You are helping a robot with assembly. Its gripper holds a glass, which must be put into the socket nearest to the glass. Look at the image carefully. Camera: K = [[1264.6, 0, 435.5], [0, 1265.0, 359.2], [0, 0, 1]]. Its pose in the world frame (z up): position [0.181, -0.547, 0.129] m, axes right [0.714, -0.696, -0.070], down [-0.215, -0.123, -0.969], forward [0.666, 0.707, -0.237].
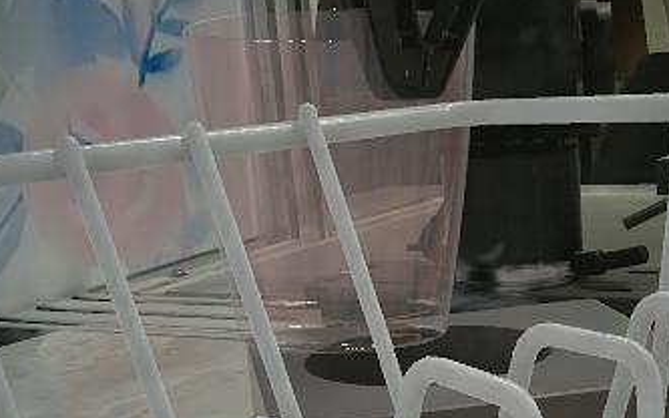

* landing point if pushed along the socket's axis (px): (346,353)
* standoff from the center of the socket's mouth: 4.5 mm
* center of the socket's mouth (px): (428,353)
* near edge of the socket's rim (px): (435,384)
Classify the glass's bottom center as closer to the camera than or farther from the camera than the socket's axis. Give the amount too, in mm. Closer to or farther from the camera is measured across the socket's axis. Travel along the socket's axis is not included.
Unclear from this view: somewhere between 6.0 mm farther and 17.0 mm farther. A closer look or another angle would help.
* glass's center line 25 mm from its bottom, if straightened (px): (337,256)
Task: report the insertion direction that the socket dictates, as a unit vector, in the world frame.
[0.00, 0.00, -1.00]
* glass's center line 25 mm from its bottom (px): (340,255)
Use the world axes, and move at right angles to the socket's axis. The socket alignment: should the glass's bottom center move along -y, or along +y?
-y
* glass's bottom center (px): (344,338)
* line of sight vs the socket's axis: 77°
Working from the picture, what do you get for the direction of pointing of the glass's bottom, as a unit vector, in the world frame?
[-0.08, -0.04, -1.00]
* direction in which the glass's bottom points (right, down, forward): [0.04, 0.99, 0.16]
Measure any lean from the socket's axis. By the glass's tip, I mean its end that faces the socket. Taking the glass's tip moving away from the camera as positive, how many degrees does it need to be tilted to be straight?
5°
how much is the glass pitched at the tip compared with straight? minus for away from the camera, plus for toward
+5°
